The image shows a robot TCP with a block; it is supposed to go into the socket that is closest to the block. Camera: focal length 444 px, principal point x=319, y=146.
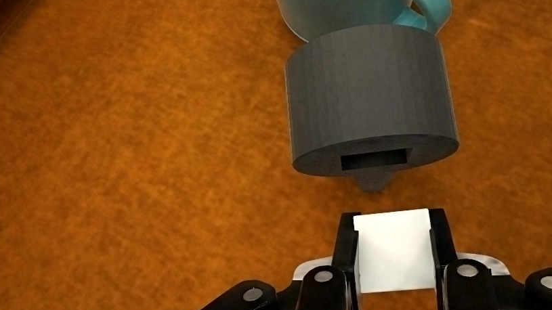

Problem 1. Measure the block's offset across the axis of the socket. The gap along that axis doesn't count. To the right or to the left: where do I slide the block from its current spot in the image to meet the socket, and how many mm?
To the left, 3.4 mm
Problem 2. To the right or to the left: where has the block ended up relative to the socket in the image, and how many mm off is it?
To the right, 3.4 mm
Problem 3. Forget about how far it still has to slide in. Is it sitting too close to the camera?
No
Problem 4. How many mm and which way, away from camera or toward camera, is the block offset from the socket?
2.8 mm away from the camera.
